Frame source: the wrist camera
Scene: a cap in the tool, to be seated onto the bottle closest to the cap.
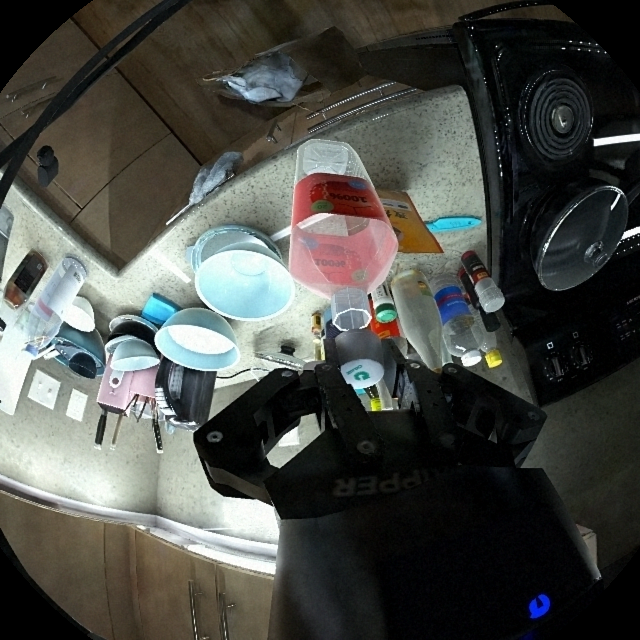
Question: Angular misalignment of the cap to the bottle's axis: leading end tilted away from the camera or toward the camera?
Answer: away

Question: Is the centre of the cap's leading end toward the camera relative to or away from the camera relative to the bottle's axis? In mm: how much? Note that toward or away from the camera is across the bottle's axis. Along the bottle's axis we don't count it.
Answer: away, 0.3 mm

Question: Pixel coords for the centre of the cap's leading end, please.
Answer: (356, 346)

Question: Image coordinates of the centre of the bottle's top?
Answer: (352, 320)

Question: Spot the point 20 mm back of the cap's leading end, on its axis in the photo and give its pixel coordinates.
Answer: (359, 370)

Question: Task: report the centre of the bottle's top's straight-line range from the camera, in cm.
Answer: 18.7 cm

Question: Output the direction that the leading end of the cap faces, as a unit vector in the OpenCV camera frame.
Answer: [-0.01, -0.65, 0.76]

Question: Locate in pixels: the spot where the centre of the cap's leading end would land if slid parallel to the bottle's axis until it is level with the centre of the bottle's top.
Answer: (352, 320)
